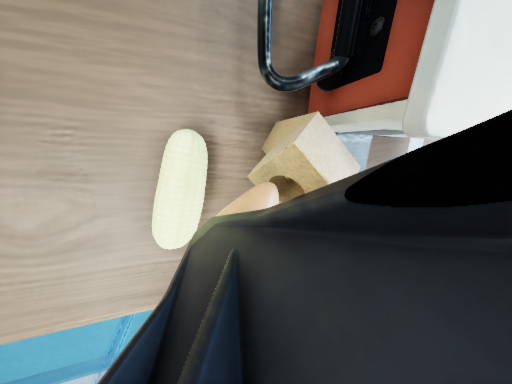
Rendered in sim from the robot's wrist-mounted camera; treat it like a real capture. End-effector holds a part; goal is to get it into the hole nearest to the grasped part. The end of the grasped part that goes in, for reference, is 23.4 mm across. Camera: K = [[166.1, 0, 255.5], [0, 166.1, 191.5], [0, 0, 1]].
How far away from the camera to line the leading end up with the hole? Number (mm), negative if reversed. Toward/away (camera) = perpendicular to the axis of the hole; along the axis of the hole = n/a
+13
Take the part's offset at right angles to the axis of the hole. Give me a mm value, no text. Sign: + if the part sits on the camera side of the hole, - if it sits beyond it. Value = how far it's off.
13
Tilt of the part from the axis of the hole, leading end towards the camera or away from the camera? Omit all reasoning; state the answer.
towards
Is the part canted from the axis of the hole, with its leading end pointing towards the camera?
yes
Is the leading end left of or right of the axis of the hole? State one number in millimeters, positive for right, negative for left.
-8
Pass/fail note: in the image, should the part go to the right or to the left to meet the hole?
To the right
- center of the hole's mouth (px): (285, 191)
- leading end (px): (272, 184)
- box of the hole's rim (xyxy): [268, 175, 305, 205]
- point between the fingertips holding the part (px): (230, 240)
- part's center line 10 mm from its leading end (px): (263, 199)
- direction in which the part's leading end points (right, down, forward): [0.49, -0.77, 0.41]
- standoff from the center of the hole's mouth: 11 mm
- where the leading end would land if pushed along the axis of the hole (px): (281, 171)
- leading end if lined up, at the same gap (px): (277, 204)
